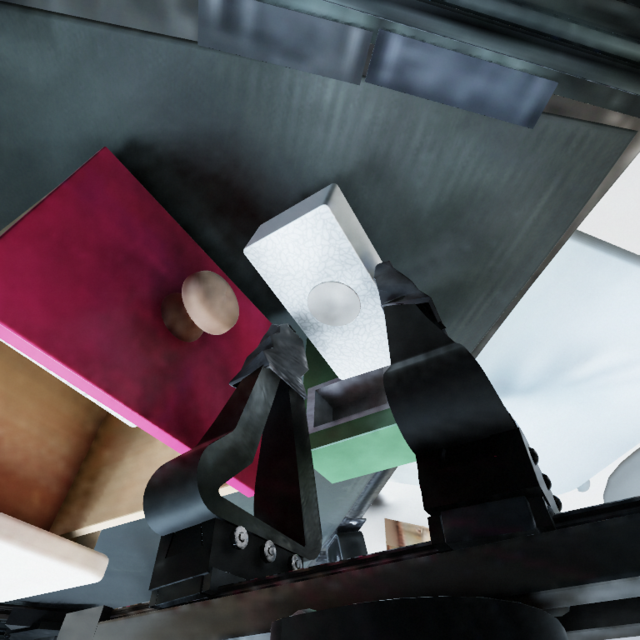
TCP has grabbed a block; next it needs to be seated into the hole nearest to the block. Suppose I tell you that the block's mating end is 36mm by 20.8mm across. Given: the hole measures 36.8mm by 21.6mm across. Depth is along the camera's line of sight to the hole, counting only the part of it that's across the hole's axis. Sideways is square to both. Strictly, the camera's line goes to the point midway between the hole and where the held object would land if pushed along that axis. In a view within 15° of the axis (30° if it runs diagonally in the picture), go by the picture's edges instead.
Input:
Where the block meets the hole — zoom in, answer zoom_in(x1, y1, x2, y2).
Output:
zoom_in(200, 160, 570, 530)
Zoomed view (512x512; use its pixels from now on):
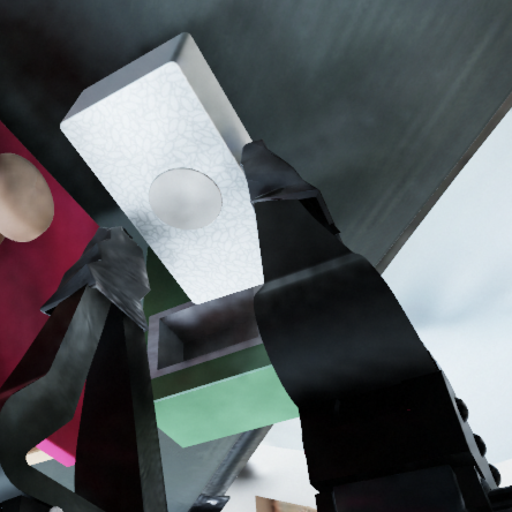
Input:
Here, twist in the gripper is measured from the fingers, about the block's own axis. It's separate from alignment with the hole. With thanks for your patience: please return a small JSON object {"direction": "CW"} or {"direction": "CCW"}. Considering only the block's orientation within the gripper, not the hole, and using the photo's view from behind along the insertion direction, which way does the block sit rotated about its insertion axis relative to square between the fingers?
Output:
{"direction": "CW"}
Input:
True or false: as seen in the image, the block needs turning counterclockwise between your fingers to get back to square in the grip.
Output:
True
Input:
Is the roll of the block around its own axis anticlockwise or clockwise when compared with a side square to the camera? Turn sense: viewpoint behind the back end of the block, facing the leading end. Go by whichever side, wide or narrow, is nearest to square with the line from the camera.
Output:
Clockwise
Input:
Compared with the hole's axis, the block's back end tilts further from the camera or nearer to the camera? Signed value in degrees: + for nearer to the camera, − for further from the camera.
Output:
-8
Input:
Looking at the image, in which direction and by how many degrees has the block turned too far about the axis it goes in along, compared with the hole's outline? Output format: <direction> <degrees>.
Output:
clockwise 5
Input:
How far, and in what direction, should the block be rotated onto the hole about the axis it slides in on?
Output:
5 degrees counterclockwise
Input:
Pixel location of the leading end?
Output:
(249, 266)
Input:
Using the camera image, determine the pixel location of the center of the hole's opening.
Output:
(205, 326)
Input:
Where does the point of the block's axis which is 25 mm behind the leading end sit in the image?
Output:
(208, 207)
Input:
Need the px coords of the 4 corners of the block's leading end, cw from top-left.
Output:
(203, 262), (302, 227), (303, 271), (195, 306)
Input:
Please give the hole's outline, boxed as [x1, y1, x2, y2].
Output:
[157, 284, 258, 370]
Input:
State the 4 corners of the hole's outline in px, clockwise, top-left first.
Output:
(159, 318), (252, 284), (258, 336), (157, 370)
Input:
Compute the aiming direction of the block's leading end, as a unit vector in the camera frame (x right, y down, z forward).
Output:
[0.53, 0.73, 0.43]
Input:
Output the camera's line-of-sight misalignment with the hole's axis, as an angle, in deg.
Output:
46
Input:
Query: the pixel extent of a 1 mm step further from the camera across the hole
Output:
2.2
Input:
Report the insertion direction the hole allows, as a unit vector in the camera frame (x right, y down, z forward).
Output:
[0.52, 0.64, 0.56]
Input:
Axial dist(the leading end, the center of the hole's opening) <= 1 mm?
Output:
No
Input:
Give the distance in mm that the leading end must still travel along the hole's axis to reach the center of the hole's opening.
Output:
13.8 mm
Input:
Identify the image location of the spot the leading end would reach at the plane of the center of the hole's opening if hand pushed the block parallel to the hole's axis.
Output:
(268, 292)
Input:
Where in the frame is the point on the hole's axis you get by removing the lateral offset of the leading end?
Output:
(184, 303)
